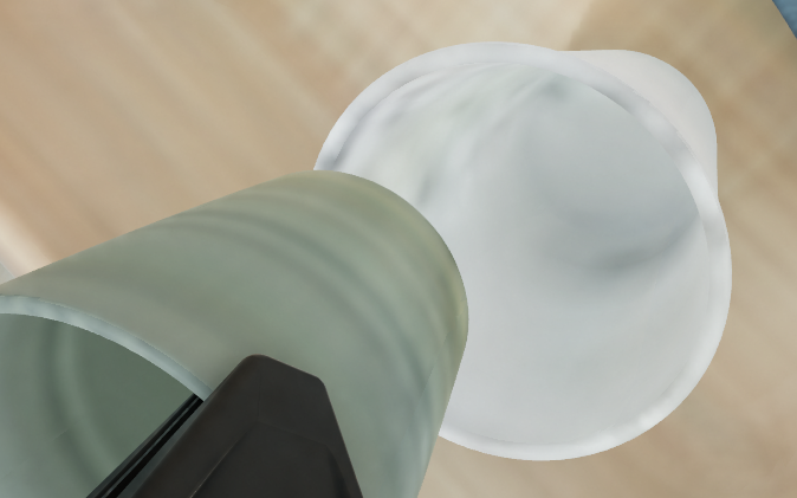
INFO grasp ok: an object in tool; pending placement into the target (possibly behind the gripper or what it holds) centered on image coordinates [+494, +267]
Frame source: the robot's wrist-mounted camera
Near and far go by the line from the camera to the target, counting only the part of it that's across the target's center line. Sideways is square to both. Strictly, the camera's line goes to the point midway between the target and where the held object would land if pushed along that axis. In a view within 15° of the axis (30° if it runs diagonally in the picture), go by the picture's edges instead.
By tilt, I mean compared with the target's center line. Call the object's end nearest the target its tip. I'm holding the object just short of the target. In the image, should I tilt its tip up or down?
Down
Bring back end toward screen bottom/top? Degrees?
Toward screen top, 5.1°
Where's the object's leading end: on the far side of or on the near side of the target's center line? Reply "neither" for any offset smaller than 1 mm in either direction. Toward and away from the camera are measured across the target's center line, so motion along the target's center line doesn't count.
far side
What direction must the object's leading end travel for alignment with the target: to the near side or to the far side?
near side
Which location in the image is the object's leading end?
[344, 292]
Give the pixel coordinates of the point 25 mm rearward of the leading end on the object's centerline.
[287, 352]
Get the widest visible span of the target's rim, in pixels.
416 px
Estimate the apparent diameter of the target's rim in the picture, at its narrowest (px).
367 px
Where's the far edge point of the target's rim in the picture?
[366, 370]
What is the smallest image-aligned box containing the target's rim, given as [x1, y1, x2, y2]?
[315, 60, 711, 449]
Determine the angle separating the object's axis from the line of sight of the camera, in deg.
36.4 degrees
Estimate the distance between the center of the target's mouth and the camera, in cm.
20.0 cm
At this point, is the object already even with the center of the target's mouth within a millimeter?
no
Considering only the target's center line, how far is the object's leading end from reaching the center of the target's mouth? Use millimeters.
14 mm
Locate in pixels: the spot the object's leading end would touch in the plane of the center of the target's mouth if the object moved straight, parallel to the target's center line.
[376, 269]
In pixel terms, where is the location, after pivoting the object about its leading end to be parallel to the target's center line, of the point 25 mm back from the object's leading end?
[281, 341]
